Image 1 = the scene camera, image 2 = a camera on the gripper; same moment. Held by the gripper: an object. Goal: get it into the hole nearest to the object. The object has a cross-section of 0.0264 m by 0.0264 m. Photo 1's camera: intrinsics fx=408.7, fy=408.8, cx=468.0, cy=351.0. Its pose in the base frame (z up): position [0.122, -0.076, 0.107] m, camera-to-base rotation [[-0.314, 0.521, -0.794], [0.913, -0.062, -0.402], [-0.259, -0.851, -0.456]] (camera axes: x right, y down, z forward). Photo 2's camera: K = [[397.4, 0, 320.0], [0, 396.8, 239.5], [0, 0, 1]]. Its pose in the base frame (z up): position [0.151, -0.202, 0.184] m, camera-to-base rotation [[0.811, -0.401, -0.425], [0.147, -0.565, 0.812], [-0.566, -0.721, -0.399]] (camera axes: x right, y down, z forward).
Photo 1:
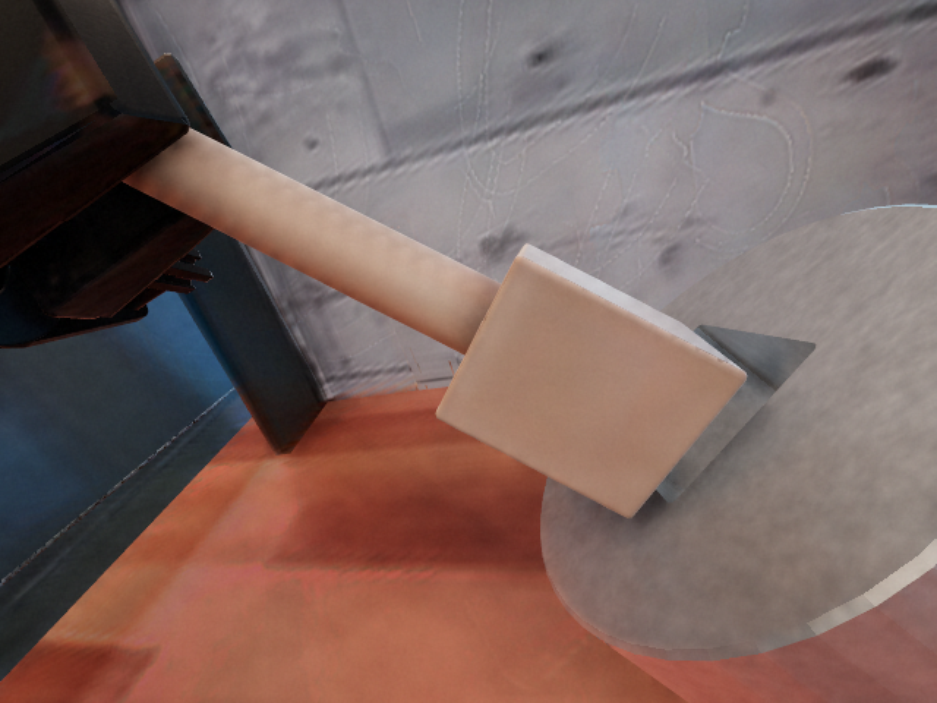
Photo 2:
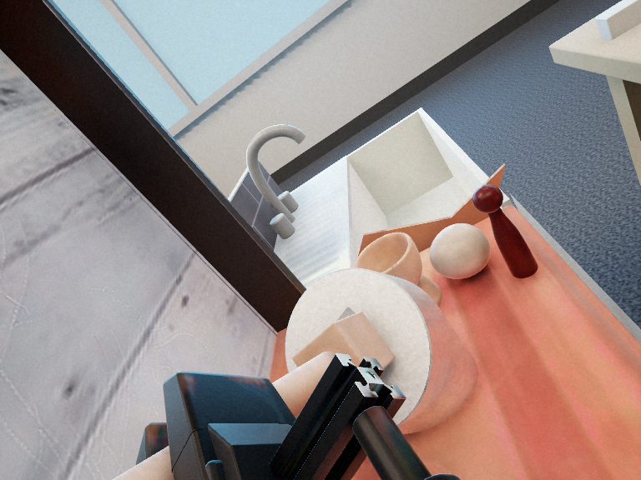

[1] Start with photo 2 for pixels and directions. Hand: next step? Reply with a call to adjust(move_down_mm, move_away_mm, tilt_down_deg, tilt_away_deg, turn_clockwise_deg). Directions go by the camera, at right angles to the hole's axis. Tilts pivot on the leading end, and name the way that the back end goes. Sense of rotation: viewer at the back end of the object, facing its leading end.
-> adjust(-0.5, 7.2, -10, 4, -13)

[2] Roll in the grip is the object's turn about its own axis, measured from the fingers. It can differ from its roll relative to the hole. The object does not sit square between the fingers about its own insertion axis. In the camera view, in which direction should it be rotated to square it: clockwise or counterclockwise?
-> Counterclockwise

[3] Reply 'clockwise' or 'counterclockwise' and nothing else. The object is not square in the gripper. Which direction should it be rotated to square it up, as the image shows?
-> counterclockwise

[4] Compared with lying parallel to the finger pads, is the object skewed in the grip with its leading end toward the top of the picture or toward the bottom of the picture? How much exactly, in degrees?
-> down, 1°
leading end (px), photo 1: [660, 412]
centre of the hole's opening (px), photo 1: [687, 398]
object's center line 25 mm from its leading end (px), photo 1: [526, 342]
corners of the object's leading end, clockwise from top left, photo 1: [684, 323], [753, 376], [631, 523], [605, 433]
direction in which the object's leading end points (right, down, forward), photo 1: [0.89, 0.46, -0.01]
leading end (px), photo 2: [358, 348]
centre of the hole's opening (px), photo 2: [350, 348]
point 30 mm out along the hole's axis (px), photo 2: [318, 352]
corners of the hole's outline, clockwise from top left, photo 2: [348, 306], [390, 348], [352, 394], [314, 349]
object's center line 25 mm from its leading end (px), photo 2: [337, 362]
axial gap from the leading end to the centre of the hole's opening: 5.0 mm
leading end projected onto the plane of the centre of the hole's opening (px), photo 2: [363, 348]
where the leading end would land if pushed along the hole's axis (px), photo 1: [683, 430]

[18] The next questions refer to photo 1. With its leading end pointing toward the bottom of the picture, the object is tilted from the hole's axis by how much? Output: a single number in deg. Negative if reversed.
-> -11

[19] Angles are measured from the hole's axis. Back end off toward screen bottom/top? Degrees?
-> Toward screen bottom, 11°
